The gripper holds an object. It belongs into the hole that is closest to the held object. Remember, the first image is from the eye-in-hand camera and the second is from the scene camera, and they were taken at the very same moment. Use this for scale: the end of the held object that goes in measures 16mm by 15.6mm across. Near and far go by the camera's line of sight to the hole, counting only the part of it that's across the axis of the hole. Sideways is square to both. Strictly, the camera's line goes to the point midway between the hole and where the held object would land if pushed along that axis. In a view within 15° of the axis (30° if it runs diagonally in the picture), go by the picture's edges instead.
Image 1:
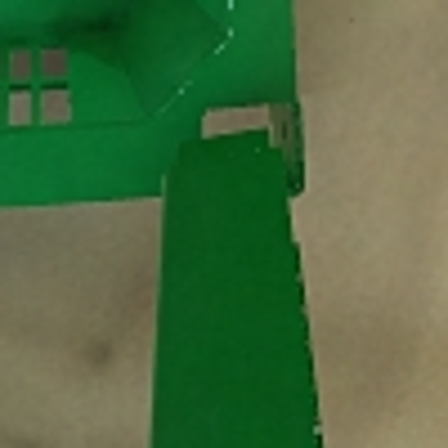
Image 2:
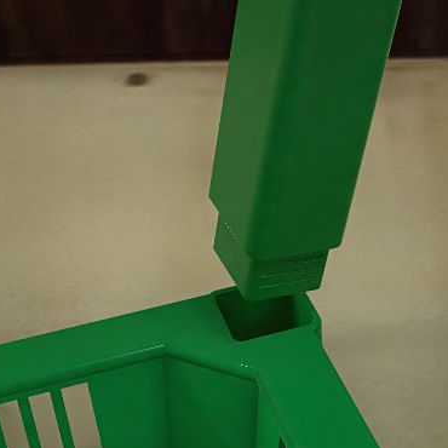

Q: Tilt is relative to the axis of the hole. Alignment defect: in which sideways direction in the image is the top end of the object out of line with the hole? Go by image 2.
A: Right

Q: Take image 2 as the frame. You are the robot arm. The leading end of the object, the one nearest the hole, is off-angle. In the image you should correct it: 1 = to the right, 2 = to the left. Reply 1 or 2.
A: 1

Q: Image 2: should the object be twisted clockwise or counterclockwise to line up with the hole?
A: clockwise

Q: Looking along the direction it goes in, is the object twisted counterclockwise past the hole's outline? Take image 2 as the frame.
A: Yes.

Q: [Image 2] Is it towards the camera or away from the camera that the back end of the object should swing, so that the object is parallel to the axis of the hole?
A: Away

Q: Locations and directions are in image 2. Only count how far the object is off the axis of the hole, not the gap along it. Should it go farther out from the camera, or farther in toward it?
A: Farther out from the camera, 5.2 mm.
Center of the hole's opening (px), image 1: (250, 151)
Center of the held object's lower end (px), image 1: (229, 175)
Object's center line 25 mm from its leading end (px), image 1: (232, 253)
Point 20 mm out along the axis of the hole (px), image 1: (268, 183)
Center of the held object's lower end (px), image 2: (267, 269)
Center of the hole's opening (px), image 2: (263, 308)
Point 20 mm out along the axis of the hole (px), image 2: (255, 223)
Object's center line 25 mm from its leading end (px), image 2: (290, 157)
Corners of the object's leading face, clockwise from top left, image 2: (212, 249), (287, 237), (323, 289), (246, 303)
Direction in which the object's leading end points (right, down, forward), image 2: [-0.20, 0.72, 0.66]
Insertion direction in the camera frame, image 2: [0.02, 0.77, 0.64]
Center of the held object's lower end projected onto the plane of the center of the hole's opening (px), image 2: (272, 324)
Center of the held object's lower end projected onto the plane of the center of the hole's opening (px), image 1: (219, 155)

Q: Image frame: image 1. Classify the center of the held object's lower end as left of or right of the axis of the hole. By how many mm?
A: 5.0 mm left
